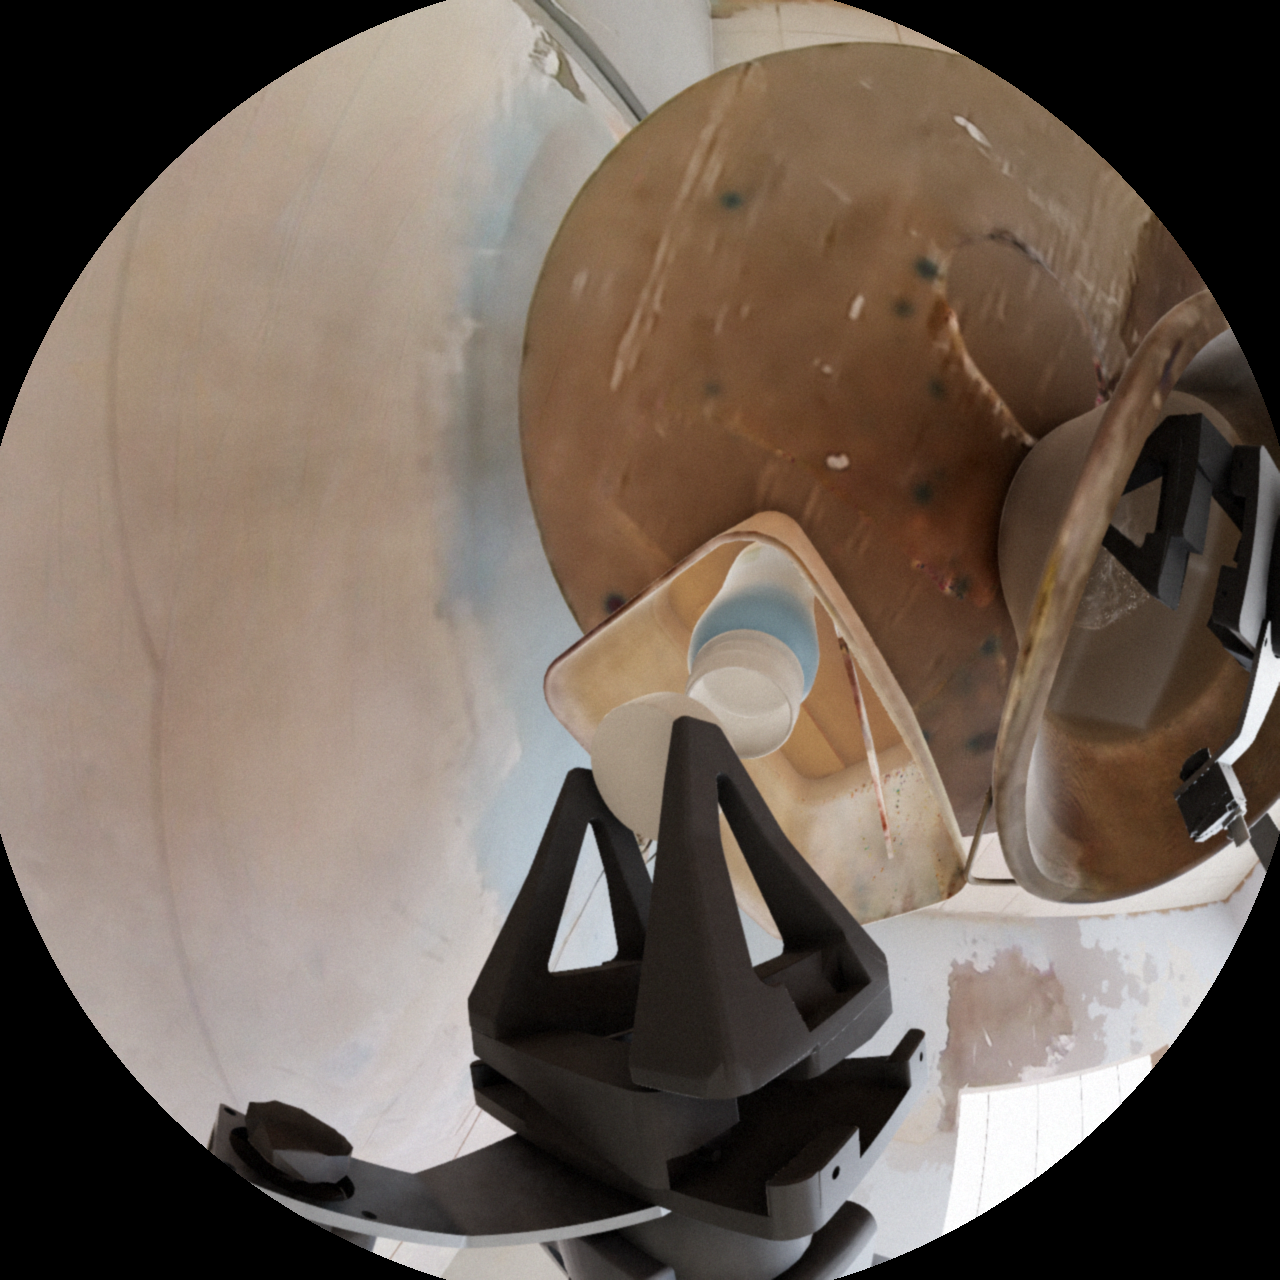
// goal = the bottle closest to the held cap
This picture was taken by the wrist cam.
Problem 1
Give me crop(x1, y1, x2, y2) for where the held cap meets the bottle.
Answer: crop(530, 620, 830, 920)
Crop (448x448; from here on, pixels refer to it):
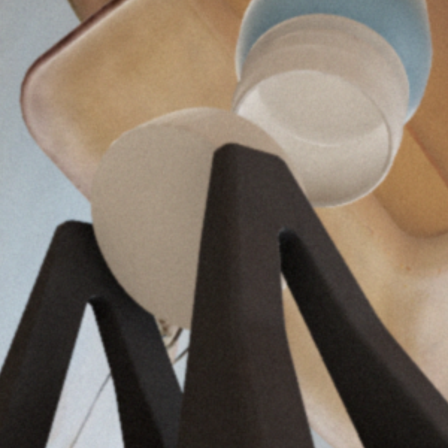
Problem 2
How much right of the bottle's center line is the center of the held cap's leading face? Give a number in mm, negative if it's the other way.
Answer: -13.3
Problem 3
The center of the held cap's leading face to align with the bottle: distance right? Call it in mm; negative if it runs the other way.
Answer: +13.3
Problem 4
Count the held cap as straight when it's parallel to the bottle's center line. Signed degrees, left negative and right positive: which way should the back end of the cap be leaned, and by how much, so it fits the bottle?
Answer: +19°
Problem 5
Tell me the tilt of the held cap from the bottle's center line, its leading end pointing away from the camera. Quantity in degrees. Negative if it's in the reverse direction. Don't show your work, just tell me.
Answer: +11
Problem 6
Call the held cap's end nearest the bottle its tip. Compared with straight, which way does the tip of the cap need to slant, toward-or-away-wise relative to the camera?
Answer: Toward the camera
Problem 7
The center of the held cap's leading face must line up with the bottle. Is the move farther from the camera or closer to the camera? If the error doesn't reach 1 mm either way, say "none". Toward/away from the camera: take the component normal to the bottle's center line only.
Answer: closer
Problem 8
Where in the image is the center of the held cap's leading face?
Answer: [215, 208]
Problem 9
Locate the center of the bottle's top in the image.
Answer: [310, 143]
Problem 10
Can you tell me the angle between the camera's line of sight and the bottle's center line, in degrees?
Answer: 36°
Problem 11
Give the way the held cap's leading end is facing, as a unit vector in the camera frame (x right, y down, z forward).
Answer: [0.58, -0.13, 0.80]
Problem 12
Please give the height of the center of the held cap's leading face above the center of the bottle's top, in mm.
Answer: 15.3 mm
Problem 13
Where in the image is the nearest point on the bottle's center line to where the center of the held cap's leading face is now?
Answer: [296, 189]
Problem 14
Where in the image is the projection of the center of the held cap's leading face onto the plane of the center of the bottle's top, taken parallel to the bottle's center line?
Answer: [235, 163]
